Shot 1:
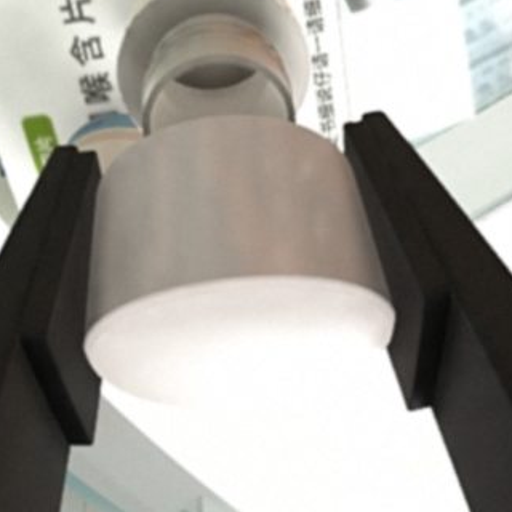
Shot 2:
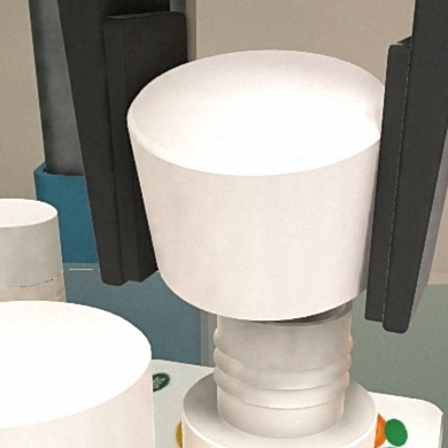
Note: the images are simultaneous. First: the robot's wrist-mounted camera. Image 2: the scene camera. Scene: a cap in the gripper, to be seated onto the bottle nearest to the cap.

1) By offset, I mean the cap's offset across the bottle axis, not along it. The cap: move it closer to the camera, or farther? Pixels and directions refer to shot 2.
Farther

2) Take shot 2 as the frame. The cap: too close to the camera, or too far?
Too close

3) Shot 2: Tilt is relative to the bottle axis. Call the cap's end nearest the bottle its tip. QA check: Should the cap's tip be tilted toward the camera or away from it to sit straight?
The tip should be tilted 17° toward the camera.

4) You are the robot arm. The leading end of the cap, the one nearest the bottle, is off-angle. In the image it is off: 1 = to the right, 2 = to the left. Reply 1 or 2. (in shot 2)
1

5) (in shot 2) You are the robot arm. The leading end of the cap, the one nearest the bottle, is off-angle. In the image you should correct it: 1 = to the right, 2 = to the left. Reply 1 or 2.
2

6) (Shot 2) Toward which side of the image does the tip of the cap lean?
Right

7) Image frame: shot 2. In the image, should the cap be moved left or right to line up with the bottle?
Right

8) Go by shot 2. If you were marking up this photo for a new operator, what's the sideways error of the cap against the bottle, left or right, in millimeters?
Left, 2.6 mm
